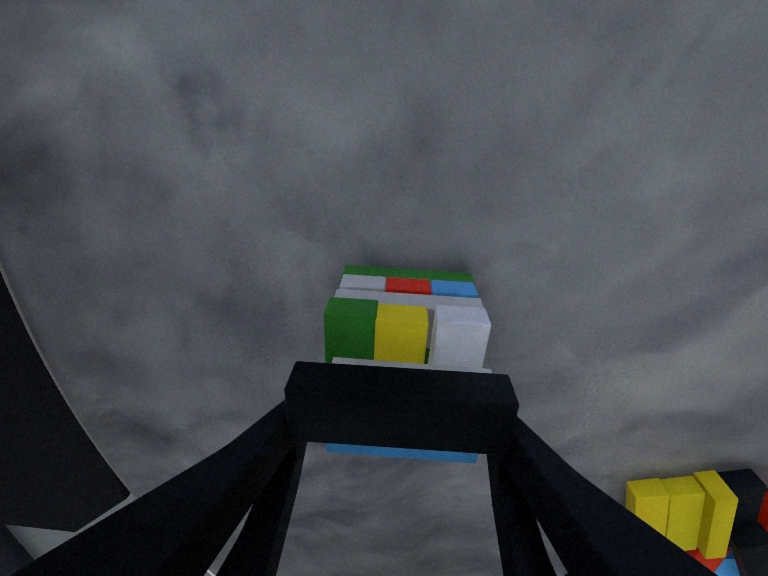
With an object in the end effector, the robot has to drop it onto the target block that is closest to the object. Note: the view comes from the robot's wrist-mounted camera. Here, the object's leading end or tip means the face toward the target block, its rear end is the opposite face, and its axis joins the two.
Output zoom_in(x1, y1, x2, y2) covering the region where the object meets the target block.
zoom_in(260, 200, 580, 520)
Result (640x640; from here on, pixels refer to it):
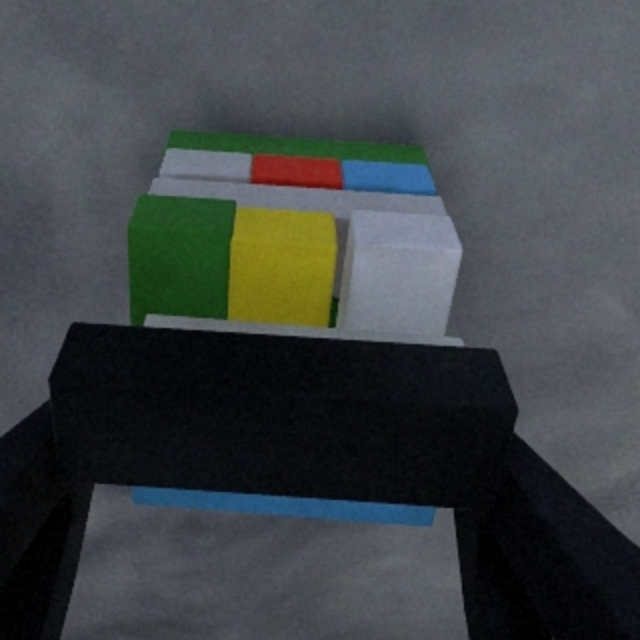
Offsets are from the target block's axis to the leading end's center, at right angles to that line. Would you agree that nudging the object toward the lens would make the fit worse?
Yes
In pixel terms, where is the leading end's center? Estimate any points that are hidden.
(278, 384)
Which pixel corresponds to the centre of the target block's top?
(281, 284)
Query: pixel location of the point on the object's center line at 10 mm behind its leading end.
(277, 447)
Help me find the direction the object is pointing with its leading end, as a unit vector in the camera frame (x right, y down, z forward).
[0.05, -0.46, 0.89]
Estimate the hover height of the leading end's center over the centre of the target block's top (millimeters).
25.4 mm
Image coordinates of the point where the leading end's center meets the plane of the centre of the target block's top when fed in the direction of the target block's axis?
(281, 268)
